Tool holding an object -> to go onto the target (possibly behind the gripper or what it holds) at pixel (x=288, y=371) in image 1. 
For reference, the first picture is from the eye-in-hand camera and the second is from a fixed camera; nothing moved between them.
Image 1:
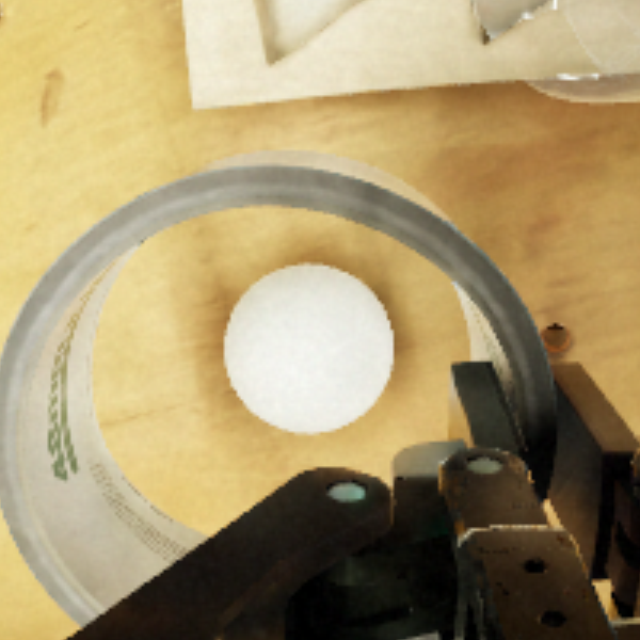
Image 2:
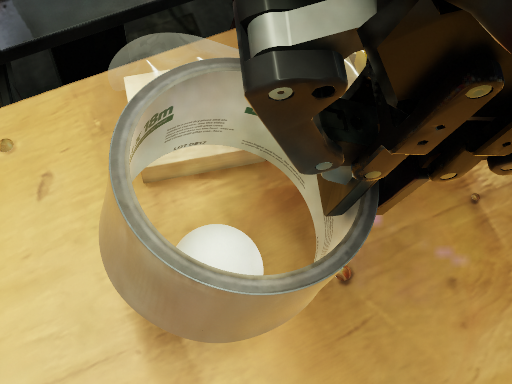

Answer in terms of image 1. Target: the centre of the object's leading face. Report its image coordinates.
x=276, y=370

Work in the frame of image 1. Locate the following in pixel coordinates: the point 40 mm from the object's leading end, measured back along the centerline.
x=264, y=434

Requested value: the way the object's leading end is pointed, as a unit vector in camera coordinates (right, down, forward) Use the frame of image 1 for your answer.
[-0.02, -0.24, 0.97]

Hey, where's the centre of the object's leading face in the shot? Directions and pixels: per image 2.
x=217, y=228

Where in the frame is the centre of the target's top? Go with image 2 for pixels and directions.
x=216, y=253

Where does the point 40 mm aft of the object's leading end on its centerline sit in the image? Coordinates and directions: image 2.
x=241, y=175

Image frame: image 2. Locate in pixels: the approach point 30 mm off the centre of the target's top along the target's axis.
x=215, y=221

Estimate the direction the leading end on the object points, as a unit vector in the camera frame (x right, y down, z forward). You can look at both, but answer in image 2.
[-0.24, 0.49, 0.84]

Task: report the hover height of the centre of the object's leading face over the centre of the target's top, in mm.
14.3 mm

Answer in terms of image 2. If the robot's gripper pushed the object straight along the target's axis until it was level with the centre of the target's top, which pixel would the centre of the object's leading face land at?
x=217, y=243

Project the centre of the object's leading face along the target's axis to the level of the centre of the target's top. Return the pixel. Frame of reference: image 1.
x=293, y=352

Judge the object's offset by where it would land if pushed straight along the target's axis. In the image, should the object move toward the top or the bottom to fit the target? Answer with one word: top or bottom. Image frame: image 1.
bottom

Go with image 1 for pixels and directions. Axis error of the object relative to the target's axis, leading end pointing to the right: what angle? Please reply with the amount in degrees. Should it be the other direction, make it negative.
-12

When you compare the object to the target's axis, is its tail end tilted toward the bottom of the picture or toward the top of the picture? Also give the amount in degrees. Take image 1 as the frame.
Up, 1°
